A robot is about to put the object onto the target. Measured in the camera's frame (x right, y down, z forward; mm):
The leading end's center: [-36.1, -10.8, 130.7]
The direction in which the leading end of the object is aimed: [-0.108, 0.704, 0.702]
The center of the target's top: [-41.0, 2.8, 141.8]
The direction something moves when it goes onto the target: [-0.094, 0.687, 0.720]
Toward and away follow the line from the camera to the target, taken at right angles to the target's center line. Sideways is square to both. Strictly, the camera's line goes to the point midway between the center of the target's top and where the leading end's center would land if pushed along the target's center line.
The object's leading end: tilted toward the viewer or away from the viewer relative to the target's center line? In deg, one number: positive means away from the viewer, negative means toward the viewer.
-1
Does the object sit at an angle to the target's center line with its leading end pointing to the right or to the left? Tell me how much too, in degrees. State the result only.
left, 1°
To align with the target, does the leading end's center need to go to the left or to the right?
left
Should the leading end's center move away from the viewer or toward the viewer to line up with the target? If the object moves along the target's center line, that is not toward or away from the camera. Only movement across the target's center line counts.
toward
